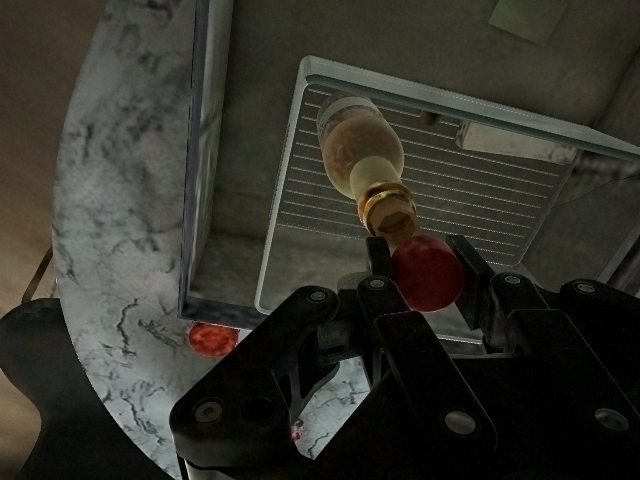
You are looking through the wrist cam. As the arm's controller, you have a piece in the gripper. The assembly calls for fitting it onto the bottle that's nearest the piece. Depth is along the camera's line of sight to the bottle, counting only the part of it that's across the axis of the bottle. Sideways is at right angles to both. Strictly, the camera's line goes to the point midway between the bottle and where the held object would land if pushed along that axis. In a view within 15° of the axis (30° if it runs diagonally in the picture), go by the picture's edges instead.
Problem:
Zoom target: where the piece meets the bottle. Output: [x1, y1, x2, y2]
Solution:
[350, 180, 470, 300]
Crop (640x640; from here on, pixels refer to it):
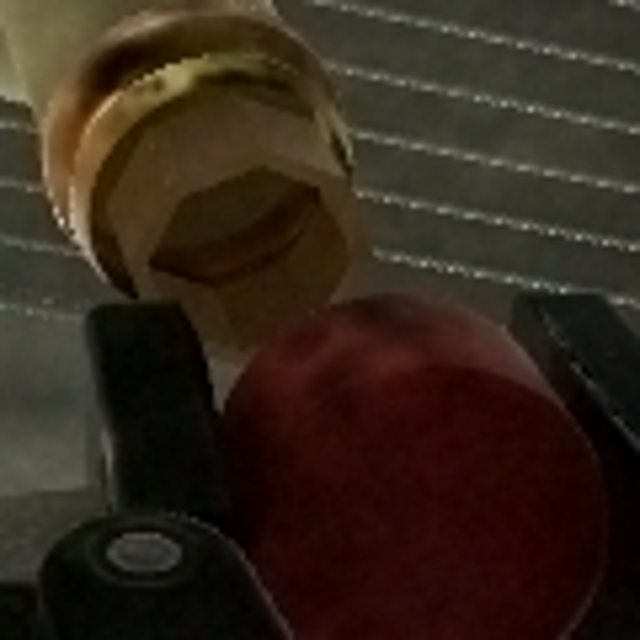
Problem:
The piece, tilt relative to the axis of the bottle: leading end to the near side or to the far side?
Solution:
Far side
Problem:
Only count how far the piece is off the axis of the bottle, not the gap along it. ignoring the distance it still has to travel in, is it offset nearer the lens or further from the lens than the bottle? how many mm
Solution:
further from the lens, 4.1 mm
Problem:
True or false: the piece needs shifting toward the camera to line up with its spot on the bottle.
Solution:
True
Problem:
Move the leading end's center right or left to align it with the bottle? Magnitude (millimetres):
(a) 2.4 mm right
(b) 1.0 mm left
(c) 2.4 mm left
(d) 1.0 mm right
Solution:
c
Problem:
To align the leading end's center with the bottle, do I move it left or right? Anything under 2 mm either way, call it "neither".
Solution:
Left
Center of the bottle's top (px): (249, 261)
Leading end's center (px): (381, 456)
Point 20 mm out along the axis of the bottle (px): (313, 397)
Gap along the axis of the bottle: 24.1 mm
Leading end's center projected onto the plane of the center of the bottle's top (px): (296, 287)
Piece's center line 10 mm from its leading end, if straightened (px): (423, 541)
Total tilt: 10°
